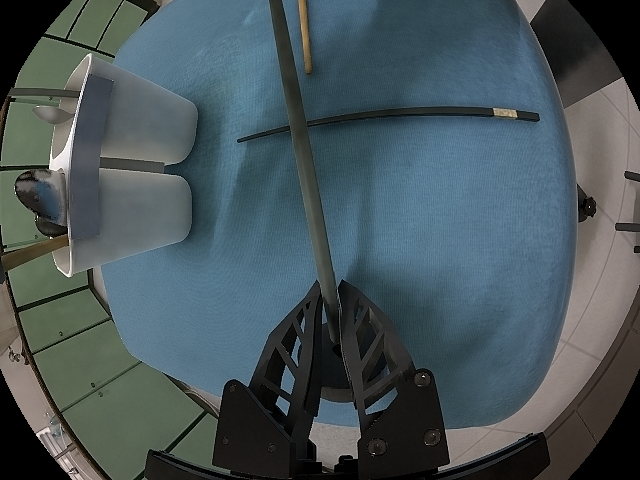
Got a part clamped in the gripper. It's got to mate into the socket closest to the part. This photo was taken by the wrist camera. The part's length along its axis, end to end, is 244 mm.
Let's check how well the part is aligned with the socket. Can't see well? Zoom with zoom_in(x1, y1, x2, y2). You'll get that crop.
zoom_in(290, 280, 390, 380)
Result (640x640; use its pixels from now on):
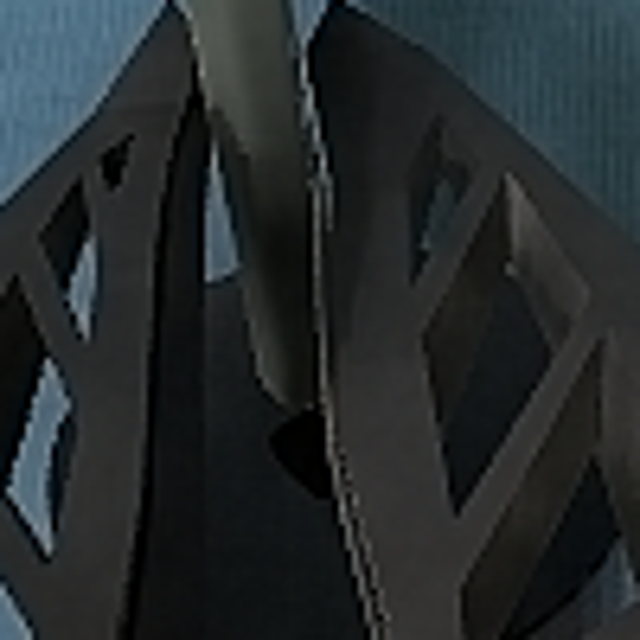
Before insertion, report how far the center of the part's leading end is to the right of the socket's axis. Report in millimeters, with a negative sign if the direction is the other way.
-2.2
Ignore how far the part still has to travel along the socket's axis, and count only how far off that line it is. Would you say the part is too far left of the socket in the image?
Yes
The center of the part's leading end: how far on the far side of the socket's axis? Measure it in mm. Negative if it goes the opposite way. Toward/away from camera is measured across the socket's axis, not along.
-3.9
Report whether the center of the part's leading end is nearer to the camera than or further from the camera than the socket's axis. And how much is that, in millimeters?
3.9 mm nearer
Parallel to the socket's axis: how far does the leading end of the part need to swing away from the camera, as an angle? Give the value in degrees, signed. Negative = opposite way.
3.0
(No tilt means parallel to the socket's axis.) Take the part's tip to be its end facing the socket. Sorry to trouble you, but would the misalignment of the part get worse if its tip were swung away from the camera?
No
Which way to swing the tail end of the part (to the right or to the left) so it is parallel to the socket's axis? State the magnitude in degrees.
0.7 deg right
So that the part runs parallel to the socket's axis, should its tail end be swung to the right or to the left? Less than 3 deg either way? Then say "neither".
neither
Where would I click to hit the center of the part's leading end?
[307, 385]
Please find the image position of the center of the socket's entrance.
[340, 443]
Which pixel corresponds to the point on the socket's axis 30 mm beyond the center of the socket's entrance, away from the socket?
[306, 221]
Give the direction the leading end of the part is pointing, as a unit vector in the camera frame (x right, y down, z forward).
[0.17, 0.92, 0.35]
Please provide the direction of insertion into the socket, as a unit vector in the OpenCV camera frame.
[0.15, 0.91, 0.40]
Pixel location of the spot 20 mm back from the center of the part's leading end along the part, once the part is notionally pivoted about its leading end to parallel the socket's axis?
[280, 224]
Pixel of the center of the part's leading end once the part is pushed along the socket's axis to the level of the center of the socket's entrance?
[322, 477]
